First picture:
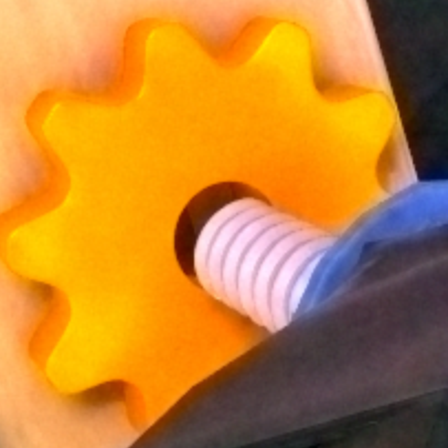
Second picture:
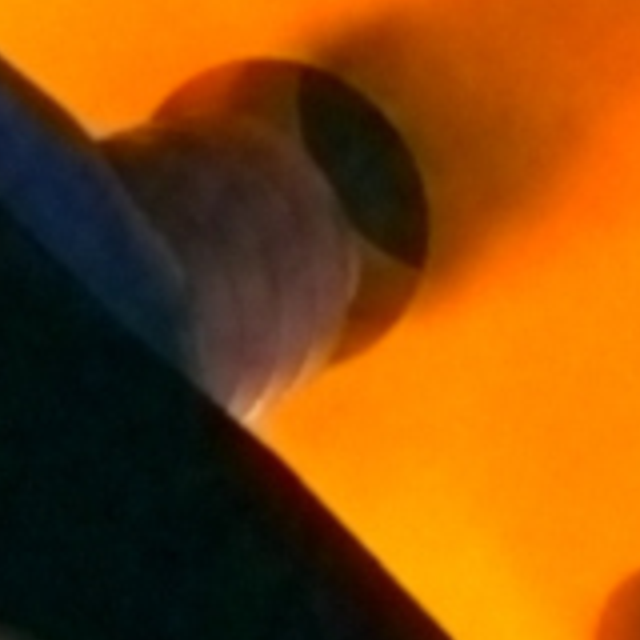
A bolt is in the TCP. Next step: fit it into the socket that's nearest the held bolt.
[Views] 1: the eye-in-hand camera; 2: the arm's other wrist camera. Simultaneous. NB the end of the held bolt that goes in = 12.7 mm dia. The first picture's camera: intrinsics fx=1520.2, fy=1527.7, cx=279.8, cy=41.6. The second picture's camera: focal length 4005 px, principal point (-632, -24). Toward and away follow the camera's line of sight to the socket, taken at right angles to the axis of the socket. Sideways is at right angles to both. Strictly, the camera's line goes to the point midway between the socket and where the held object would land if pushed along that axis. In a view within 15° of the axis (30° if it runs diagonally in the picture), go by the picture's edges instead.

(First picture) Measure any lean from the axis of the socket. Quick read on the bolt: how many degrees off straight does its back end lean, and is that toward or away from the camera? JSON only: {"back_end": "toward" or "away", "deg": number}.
{"back_end": "away", "deg": 4.5}
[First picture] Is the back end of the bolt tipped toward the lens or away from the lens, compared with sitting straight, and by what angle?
Away from the lens, 4.5°
